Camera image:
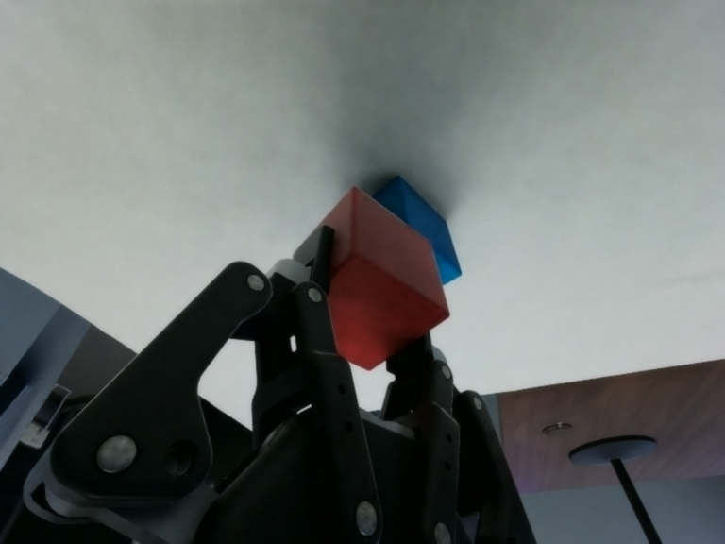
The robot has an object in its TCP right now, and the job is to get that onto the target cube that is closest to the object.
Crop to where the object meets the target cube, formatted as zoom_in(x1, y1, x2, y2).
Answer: zoom_in(180, 0, 600, 420)
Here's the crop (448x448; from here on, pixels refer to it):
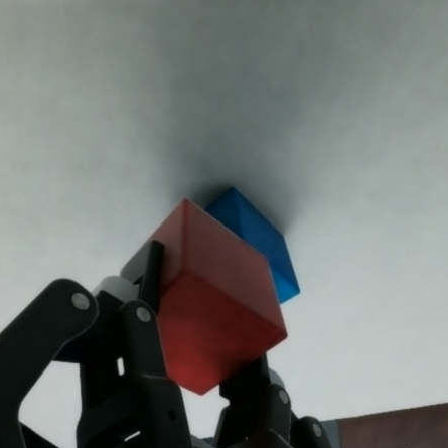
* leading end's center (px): [193, 263]
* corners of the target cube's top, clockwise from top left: [168, 294], [242, 240], [302, 293], [230, 335]
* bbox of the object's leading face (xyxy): [119, 195, 268, 316]
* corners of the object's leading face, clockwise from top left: [185, 195], [268, 257], [199, 316], [119, 269]
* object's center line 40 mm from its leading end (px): [194, 326]
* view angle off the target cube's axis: 47°
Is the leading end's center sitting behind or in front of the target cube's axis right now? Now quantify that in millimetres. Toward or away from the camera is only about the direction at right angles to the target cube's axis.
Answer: in front, 27.1 mm
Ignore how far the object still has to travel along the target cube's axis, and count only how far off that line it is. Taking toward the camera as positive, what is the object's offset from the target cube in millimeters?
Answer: 27.1 mm
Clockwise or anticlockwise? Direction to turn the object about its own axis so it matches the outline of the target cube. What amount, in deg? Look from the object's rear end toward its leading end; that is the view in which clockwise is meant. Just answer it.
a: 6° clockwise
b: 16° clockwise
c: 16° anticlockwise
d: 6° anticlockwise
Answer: a
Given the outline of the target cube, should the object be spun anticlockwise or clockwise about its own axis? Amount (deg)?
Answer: clockwise, 6°
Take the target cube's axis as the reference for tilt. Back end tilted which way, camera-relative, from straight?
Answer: Toward the camera.
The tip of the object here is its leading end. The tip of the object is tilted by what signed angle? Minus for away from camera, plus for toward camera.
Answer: -5°
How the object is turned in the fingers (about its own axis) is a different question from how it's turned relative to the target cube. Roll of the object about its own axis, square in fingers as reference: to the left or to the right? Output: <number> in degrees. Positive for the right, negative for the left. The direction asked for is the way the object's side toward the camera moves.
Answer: -2
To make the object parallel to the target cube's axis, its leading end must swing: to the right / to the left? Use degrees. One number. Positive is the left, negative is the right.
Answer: 0
